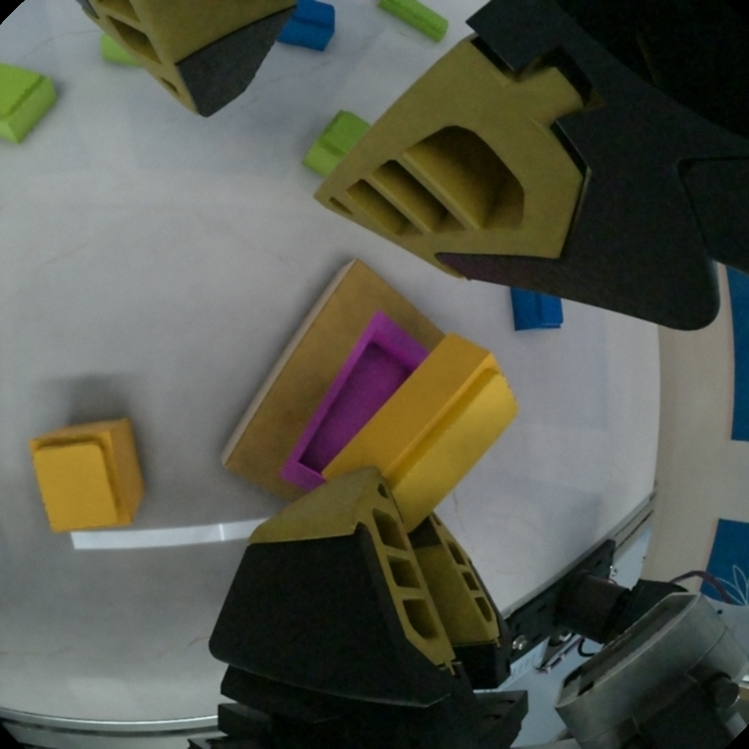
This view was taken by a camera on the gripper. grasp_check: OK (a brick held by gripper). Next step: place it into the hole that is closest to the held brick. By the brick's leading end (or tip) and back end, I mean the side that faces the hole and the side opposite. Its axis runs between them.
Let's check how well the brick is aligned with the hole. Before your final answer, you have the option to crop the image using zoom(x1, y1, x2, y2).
zoom(190, 280, 510, 600)
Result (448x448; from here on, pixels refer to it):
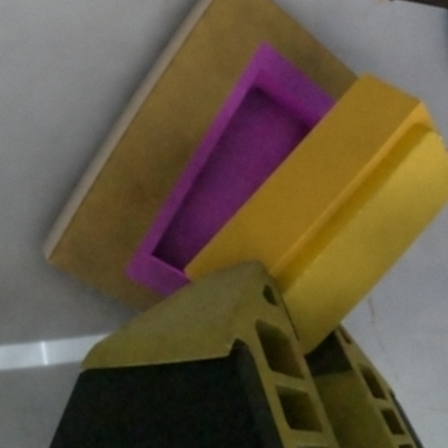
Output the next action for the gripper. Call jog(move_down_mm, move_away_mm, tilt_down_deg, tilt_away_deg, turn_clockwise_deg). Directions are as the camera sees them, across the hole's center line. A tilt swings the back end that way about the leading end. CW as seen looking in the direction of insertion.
jog(-0.4, -0.2, -23, -10, -4)
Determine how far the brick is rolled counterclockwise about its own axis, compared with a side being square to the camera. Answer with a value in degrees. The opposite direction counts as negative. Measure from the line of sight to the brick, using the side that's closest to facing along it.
0
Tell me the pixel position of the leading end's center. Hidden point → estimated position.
[307, 201]
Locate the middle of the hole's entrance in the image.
[250, 188]
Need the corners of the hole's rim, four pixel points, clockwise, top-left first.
[261, 67], [335, 129], [240, 305], [148, 257]
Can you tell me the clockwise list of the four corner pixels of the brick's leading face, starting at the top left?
[364, 71], [409, 141], [256, 308], [182, 269]
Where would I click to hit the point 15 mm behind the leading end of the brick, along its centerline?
[343, 233]
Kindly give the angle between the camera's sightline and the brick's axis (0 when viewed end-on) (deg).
50
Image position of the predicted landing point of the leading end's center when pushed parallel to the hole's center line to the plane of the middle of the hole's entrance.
[251, 189]
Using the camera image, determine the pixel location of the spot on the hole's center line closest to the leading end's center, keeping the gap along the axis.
[306, 199]
